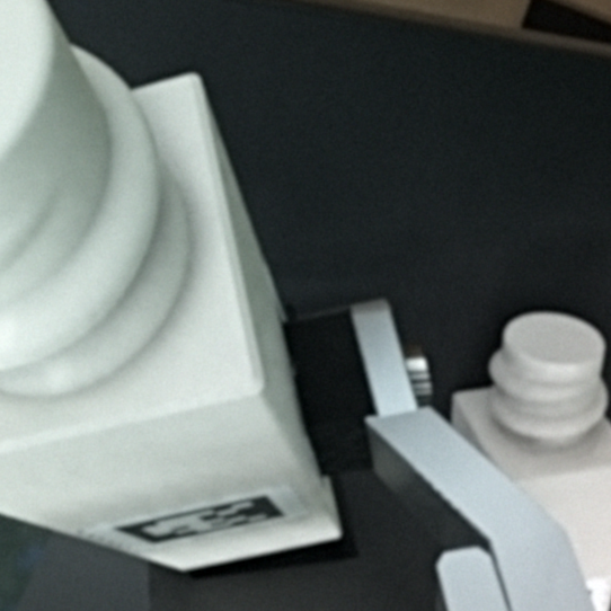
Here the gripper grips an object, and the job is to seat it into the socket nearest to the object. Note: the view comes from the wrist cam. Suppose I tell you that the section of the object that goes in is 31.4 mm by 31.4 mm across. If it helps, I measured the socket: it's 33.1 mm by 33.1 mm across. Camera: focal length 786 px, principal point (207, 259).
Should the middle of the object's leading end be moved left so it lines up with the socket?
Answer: no
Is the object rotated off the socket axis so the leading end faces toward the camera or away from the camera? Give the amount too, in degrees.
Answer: 13 degrees away
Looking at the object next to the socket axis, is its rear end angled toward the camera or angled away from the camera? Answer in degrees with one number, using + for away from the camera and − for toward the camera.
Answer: -13
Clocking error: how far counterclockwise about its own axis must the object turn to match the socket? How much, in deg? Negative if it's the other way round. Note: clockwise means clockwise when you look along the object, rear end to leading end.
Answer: -2
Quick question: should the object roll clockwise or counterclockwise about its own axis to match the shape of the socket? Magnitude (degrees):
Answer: 2 degrees clockwise
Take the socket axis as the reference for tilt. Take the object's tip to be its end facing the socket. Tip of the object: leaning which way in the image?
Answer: Right
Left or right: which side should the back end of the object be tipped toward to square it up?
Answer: Right
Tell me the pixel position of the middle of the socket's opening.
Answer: (261, 486)
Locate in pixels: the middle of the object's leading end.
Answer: (244, 470)
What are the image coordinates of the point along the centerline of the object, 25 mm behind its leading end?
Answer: (220, 443)
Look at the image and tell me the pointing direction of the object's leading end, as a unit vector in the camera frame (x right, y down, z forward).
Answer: [0.21, 0.42, 0.88]
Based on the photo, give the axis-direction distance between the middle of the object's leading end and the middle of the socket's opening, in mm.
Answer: 8
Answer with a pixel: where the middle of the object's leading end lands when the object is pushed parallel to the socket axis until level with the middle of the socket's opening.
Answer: (245, 486)
